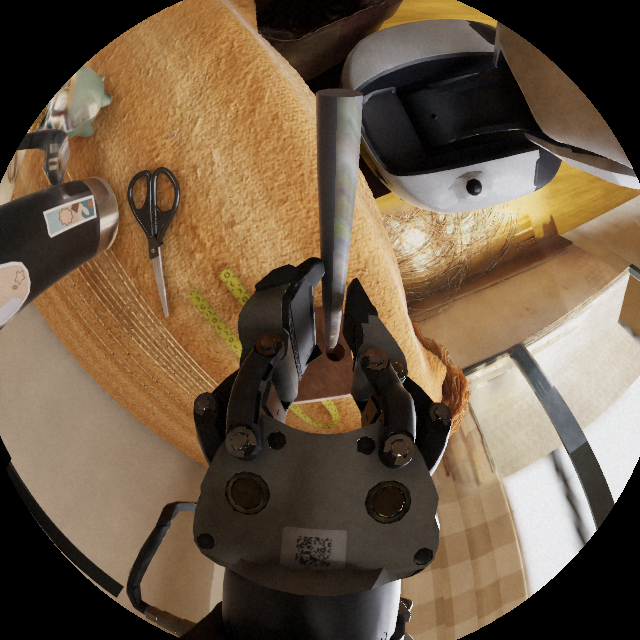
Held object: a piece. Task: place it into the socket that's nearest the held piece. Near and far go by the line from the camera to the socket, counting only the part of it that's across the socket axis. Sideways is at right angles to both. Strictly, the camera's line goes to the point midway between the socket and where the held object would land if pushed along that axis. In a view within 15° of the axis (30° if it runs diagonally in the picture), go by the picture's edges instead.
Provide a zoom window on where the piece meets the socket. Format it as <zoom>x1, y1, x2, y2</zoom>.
<zoom>280, 300, 380, 400</zoom>
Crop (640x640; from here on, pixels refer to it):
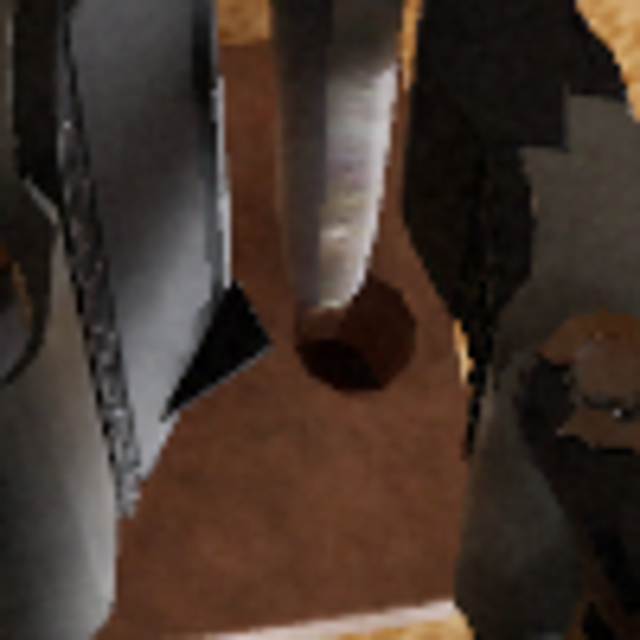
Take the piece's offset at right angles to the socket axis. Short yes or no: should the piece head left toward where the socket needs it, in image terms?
No
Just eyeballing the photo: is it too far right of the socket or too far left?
It's too far left.
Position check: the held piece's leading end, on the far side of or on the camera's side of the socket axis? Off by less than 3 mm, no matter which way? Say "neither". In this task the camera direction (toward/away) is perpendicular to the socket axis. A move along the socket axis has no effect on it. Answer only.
far side
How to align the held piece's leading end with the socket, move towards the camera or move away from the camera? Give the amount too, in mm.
towards, 6 mm
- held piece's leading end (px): [325, 272]
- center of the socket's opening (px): [354, 331]
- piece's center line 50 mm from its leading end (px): [333, 115]
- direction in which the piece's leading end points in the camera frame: [0.03, 0.40, 0.92]
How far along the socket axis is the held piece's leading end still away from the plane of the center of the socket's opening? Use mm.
Hard to tell at this size: roughly 0 to 15 mm. A closer look would help.
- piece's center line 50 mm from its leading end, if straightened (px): [375, 124]
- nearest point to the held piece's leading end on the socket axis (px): [355, 329]
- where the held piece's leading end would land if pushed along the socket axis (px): [324, 274]
